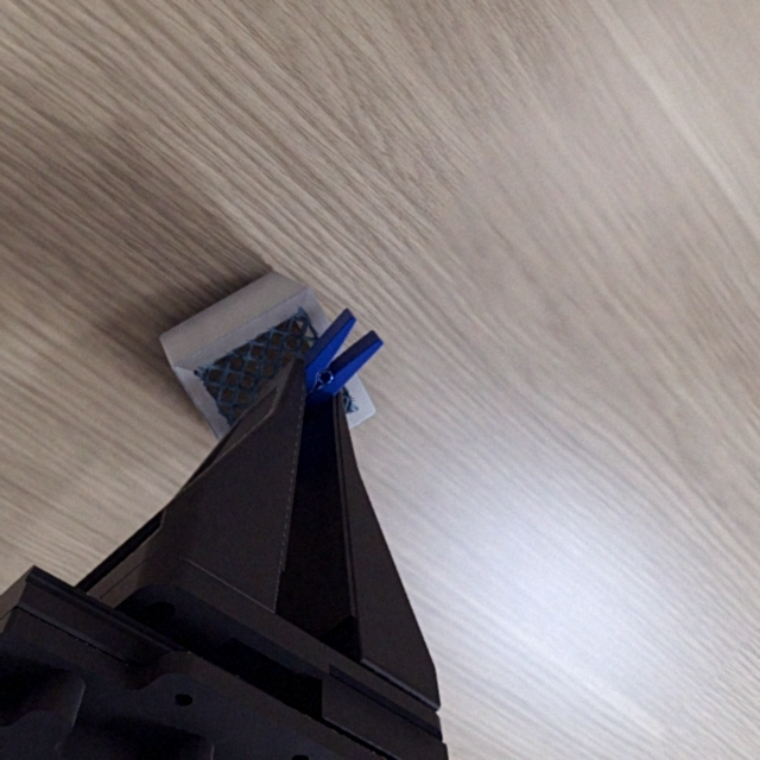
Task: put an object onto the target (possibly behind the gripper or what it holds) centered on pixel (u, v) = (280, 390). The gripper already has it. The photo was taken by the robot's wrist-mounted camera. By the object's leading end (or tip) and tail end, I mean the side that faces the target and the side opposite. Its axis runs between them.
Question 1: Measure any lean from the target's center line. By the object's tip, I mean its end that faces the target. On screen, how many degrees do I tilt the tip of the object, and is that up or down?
7°, down
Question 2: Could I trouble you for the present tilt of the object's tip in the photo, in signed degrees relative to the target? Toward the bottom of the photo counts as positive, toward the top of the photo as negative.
-7°
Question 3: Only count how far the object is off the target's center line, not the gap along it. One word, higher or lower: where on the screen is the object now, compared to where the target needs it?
higher
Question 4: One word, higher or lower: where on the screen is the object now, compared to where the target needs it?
higher
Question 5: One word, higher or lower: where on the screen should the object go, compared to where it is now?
lower
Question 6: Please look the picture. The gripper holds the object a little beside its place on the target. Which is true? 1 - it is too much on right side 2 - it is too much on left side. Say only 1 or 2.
1
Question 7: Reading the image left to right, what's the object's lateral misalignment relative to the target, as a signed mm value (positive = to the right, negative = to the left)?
+4.5 mm
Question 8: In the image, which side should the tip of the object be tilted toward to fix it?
Left
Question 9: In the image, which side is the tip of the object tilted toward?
Right
